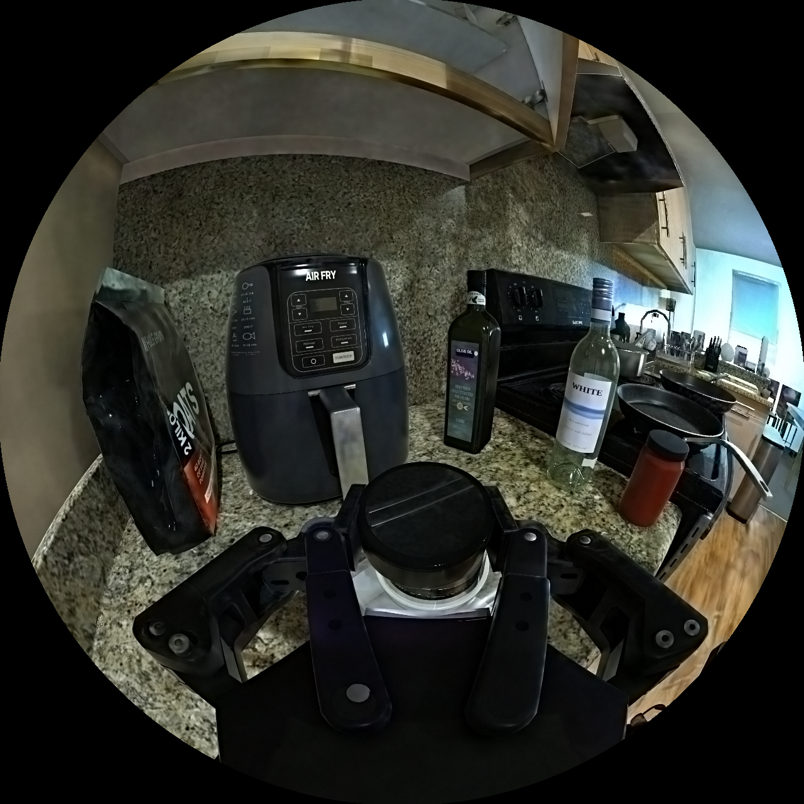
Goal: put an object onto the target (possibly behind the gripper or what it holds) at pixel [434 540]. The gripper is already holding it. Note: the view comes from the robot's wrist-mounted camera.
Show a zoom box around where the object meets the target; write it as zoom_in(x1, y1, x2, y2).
zoom_in(310, 400, 550, 640)
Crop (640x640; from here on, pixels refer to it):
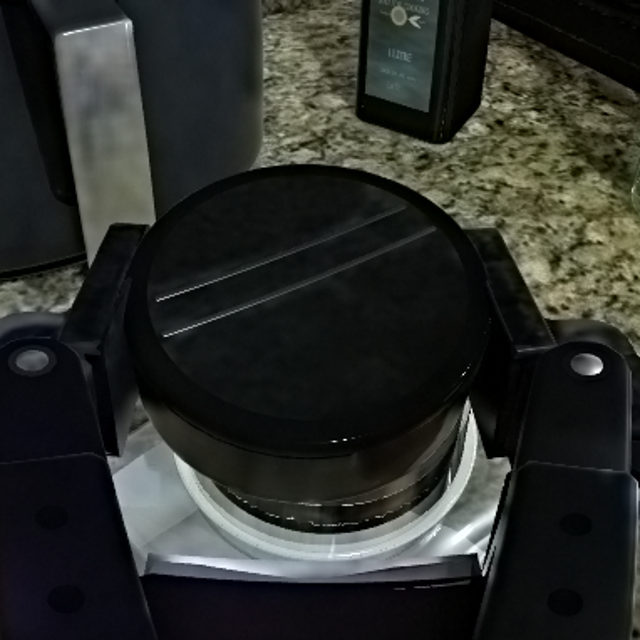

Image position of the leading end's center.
(304, 354)

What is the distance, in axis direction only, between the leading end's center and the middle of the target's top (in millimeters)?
5.4

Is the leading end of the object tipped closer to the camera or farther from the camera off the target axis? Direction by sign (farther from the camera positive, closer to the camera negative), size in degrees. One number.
+7.4

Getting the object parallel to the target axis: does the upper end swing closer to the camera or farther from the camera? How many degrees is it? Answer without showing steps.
7.4° farther

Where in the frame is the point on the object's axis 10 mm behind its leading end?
(306, 319)

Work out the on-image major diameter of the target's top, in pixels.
289

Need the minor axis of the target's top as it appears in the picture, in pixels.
214

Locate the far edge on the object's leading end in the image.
(314, 236)

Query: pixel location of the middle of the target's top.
(330, 374)

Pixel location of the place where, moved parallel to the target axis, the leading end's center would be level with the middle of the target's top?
(302, 375)

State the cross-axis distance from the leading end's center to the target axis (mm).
4.7

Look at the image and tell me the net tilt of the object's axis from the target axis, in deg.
7.5
